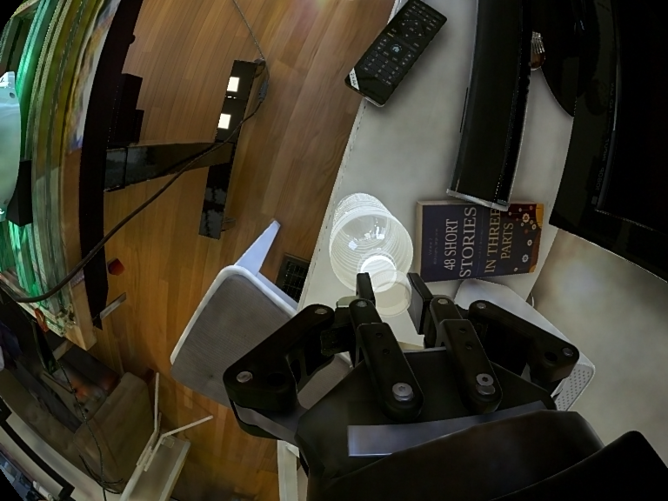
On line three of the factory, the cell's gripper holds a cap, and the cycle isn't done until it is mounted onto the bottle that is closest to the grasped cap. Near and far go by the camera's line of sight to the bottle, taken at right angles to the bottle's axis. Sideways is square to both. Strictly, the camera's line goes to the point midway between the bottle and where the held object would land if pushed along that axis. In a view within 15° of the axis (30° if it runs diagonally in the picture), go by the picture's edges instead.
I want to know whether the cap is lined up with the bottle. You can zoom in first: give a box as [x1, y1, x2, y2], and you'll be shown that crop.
[340, 250, 440, 350]
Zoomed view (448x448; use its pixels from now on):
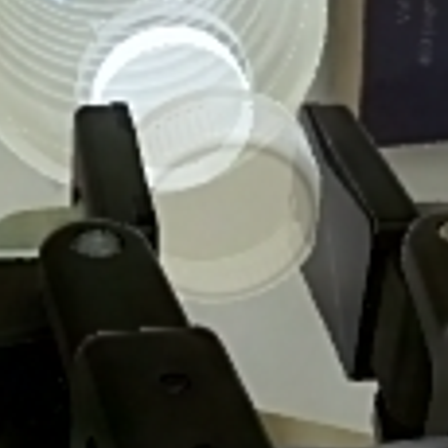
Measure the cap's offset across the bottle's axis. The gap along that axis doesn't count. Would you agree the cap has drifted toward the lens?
No
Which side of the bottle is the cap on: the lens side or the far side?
the far side
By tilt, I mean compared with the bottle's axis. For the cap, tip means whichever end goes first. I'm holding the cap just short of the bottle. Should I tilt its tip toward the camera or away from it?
Away from the camera.
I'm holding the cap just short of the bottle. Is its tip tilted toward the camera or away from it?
Toward the camera.
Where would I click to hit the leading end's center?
(212, 177)
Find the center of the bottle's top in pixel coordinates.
(174, 118)
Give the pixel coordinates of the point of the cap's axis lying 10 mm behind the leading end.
(224, 218)
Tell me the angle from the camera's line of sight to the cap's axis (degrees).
33°
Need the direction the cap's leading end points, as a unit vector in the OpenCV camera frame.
[0.01, -0.40, 0.92]
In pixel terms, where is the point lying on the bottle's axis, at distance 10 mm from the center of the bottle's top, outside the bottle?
(184, 149)
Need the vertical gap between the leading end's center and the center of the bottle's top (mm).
3.4 mm
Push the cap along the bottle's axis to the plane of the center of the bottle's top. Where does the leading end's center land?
(208, 166)
